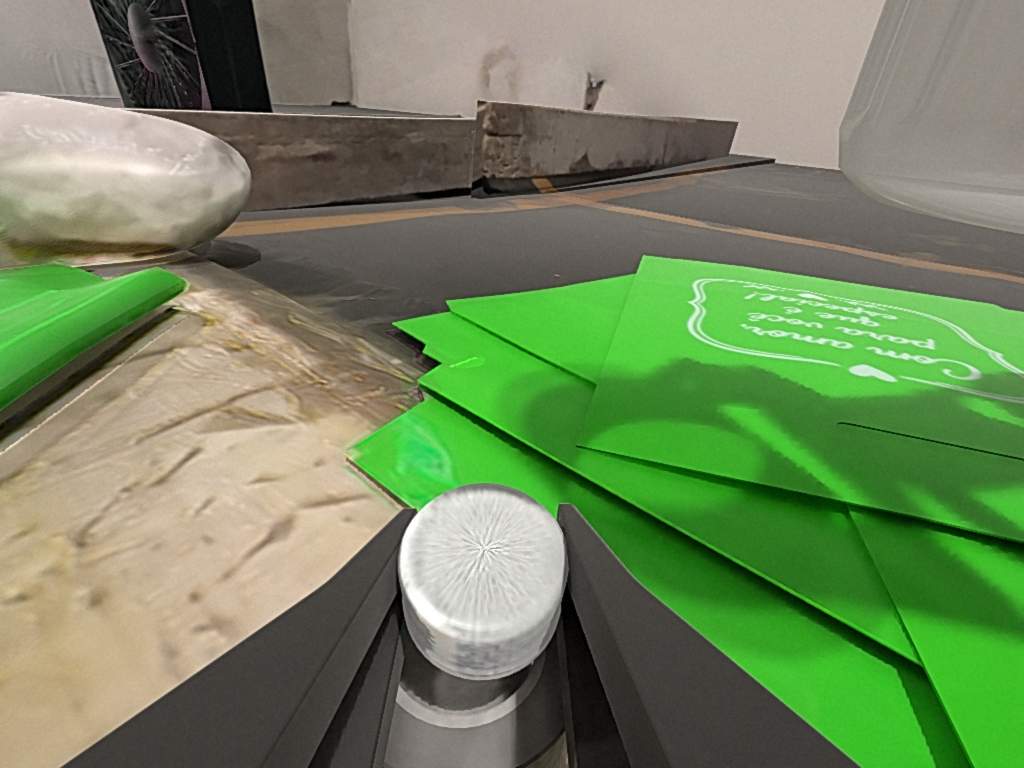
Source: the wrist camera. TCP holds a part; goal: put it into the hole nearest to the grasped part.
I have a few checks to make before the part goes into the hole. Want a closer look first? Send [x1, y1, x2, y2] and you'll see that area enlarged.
[350, 398, 720, 768]
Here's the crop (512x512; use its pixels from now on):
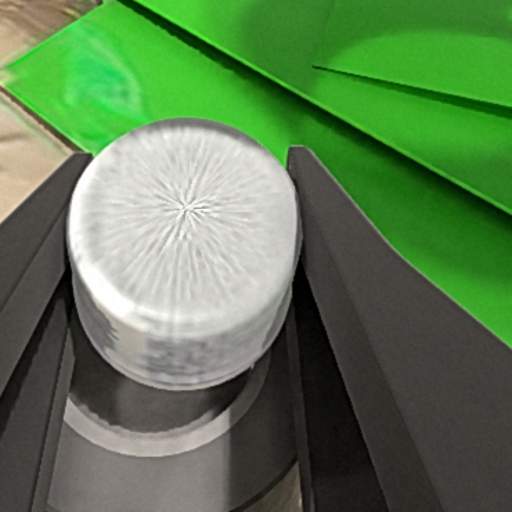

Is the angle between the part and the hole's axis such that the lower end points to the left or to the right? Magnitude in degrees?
1 deg right

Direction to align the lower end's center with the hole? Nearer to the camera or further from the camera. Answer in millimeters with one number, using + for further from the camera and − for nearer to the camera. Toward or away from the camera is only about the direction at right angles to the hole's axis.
2.8

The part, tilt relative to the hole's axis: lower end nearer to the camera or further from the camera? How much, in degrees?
13 deg further

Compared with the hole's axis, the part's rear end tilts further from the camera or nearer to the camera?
Nearer

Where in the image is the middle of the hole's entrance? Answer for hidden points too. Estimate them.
(156, 332)

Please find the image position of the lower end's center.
(184, 271)

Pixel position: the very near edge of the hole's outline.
(151, 439)

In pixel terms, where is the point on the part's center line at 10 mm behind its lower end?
(185, 237)

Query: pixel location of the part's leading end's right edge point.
(291, 270)

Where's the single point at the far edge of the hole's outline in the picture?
(160, 249)

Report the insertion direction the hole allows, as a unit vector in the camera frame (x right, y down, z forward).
[-0.06, 0.87, 0.49]

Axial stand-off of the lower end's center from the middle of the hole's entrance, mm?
18.5 mm

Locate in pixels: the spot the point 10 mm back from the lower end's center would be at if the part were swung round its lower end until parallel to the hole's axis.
(186, 222)

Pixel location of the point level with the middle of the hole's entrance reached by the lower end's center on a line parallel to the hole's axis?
(180, 349)

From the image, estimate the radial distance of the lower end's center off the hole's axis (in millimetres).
4.8
